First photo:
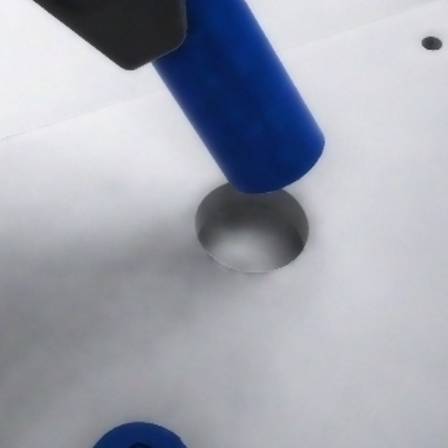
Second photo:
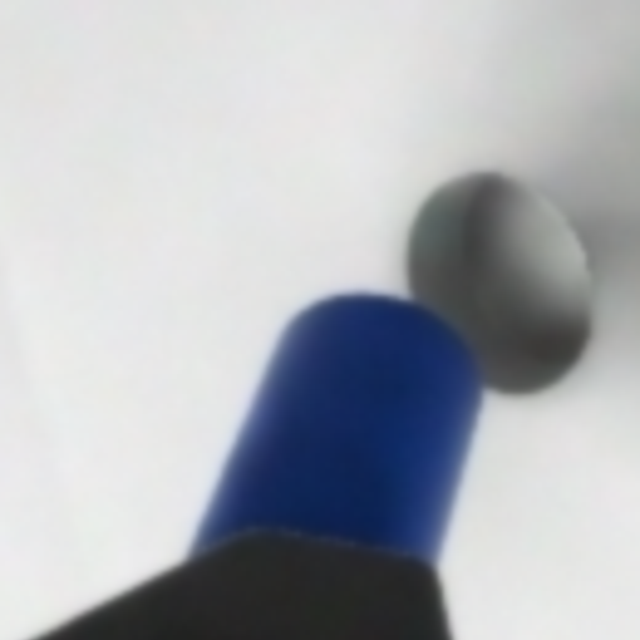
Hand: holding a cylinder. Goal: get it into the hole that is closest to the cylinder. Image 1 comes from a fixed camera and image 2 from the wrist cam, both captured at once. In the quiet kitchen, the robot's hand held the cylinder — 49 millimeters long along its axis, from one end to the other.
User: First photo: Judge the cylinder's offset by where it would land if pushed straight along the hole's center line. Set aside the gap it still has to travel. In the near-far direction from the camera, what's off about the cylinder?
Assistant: It's too far from the camera.

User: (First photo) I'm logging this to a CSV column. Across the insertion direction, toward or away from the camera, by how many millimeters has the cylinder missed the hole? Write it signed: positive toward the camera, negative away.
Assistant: -6.1

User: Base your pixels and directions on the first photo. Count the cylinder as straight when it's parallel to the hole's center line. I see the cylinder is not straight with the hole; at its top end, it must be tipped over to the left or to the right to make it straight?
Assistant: It must be tipped to the right.

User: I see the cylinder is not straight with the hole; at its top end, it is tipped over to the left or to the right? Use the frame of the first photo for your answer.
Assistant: It is tipped to the left.

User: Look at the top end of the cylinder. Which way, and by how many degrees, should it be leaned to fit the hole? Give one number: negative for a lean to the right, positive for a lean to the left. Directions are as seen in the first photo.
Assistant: -28.0°

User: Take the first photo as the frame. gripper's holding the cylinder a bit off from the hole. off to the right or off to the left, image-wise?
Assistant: to the right

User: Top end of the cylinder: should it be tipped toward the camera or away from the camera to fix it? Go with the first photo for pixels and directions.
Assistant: toward
